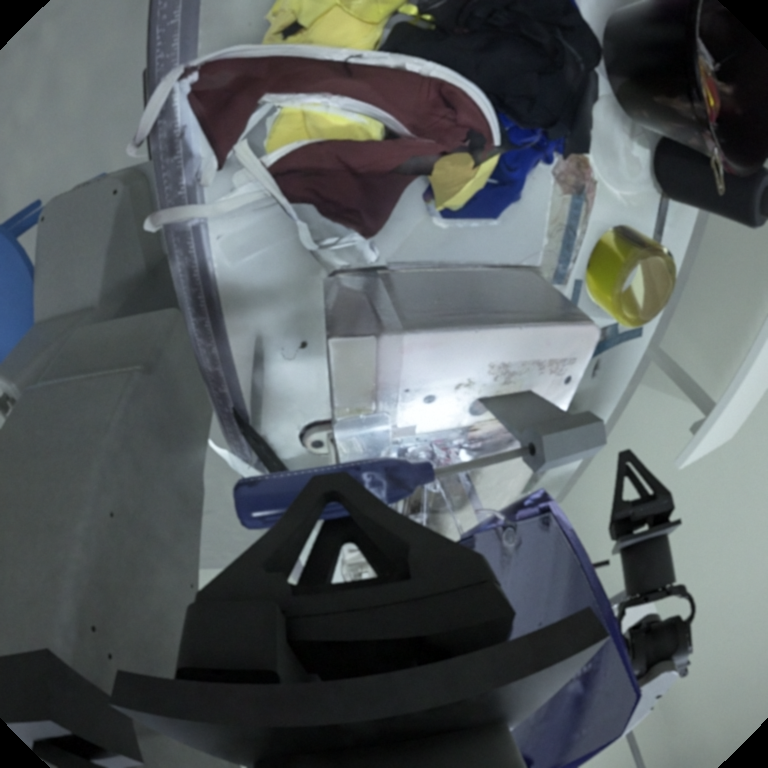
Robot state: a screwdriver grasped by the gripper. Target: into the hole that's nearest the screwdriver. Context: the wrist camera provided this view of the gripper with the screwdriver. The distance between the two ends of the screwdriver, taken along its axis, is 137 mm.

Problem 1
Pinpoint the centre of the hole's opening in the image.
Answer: [531, 449]
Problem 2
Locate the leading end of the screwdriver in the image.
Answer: [527, 450]
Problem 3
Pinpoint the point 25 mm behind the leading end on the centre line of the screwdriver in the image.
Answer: [484, 462]
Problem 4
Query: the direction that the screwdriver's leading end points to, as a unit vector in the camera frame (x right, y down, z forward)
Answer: [0.96, -0.14, 0.23]
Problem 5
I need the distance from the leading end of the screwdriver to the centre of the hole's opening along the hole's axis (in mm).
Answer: 1 mm
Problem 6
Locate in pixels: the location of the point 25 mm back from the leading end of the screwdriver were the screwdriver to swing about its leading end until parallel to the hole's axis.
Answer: [483, 460]
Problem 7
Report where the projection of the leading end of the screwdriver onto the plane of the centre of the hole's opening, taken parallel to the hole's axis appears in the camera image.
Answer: [529, 449]
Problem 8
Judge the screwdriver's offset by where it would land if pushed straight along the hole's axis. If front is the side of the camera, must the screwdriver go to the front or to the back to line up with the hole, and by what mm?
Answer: To the front, 2 mm.
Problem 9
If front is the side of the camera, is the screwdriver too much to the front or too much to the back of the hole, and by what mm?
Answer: Too much to the back, 2 mm.
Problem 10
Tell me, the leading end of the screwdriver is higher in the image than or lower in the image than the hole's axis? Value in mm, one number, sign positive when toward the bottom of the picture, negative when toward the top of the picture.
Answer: 0
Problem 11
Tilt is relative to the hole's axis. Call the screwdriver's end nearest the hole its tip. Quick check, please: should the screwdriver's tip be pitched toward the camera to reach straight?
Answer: Yes
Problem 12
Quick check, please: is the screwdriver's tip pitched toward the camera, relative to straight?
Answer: No
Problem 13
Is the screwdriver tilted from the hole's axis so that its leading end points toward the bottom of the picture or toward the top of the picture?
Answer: up
